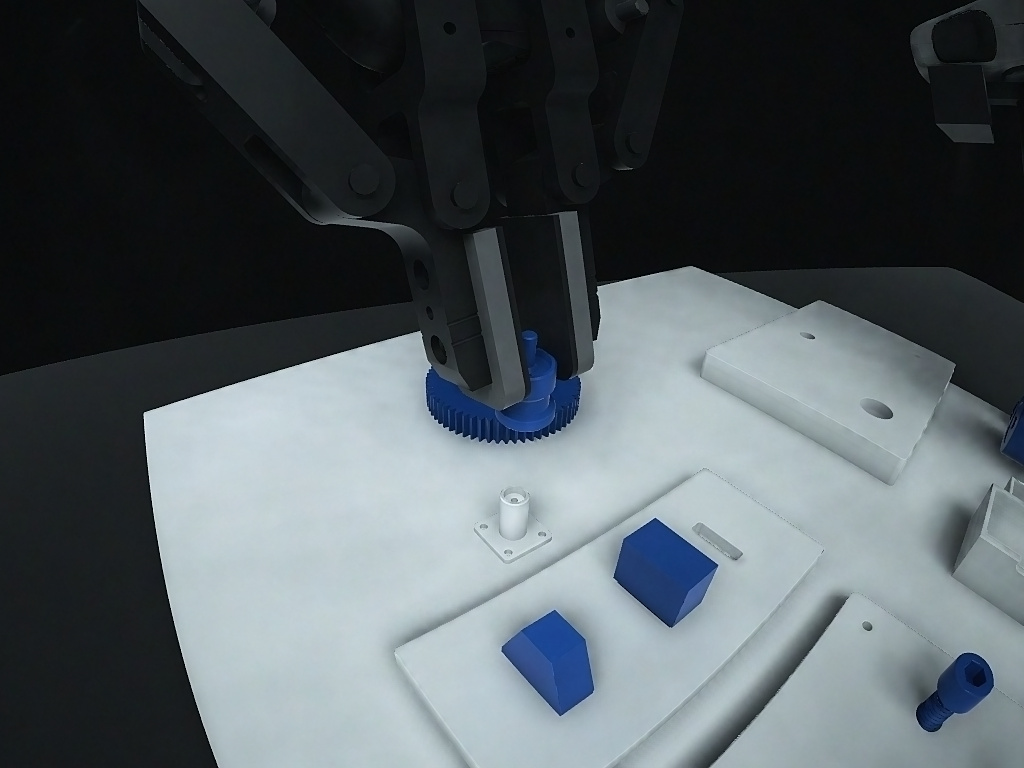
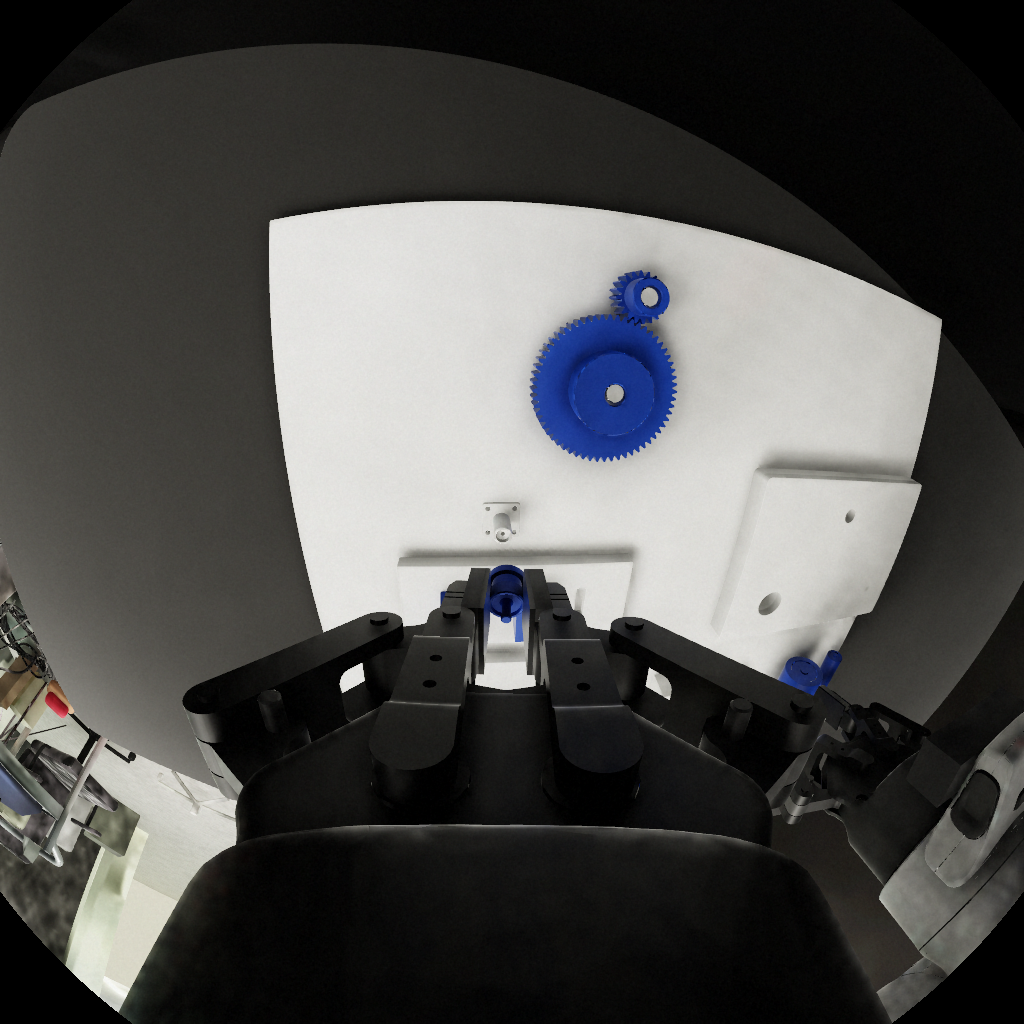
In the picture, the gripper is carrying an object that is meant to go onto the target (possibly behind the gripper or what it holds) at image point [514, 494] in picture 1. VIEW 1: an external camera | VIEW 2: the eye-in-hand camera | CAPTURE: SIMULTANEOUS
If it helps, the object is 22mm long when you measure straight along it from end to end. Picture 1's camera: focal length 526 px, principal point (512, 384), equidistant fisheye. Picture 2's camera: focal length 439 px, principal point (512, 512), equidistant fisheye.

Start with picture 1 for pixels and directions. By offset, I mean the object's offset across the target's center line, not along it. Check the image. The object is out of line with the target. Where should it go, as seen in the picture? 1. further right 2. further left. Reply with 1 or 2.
2
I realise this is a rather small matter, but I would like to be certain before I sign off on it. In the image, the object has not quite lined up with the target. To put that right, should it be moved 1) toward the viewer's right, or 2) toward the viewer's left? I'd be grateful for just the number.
2
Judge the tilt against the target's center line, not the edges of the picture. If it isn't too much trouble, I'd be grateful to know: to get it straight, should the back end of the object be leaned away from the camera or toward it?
Away
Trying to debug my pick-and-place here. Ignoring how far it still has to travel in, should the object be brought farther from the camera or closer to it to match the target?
Farther
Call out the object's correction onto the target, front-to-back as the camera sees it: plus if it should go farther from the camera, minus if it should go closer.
+2.2 mm
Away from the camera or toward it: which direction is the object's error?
Toward the camera.
